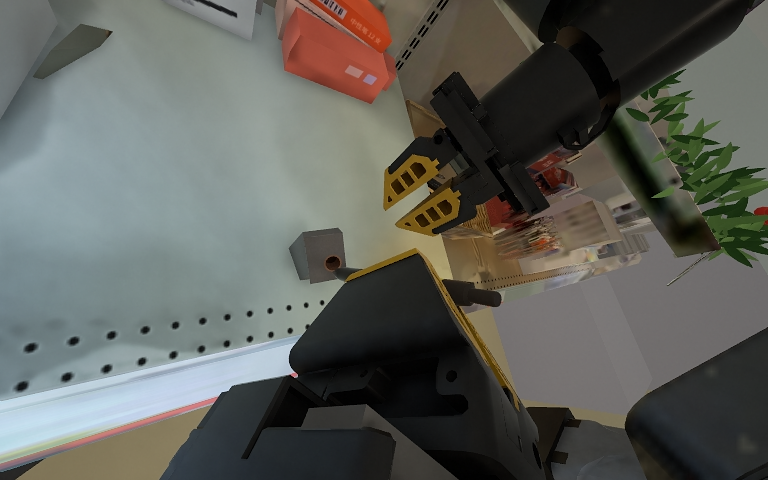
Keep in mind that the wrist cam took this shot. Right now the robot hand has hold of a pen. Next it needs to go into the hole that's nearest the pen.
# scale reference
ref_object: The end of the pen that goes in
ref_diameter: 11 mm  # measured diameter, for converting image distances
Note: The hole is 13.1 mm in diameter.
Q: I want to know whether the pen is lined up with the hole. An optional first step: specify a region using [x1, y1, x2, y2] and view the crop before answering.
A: [280, 220, 380, 320]
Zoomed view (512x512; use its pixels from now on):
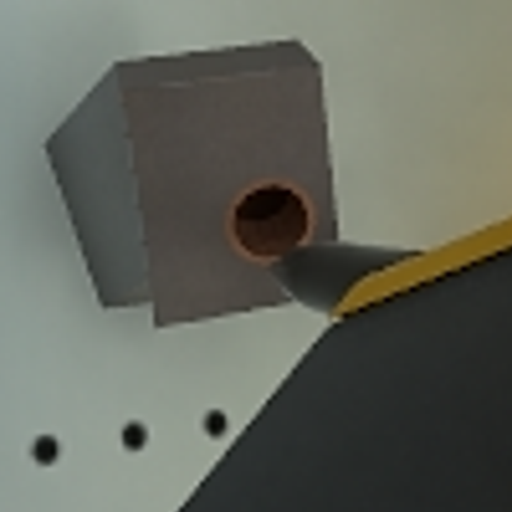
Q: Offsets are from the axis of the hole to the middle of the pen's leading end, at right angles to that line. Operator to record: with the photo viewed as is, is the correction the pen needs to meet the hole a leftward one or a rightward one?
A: Rightward
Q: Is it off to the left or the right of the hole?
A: left
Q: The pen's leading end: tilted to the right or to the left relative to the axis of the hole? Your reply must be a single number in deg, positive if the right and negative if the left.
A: -21
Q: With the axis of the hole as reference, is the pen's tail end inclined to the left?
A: No
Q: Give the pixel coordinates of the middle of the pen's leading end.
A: [277, 268]
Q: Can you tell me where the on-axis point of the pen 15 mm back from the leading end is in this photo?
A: [318, 275]
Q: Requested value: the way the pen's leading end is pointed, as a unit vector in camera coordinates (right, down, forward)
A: [-0.59, 0.04, 0.81]
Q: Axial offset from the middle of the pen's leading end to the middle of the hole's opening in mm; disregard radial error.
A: Can't tell exactly at this size: about 13 to 37 mm. A closer look would help.
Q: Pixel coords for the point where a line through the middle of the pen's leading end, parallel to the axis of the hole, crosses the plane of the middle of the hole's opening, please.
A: [262, 233]
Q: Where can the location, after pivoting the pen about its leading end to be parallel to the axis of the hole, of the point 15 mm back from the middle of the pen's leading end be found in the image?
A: [290, 301]
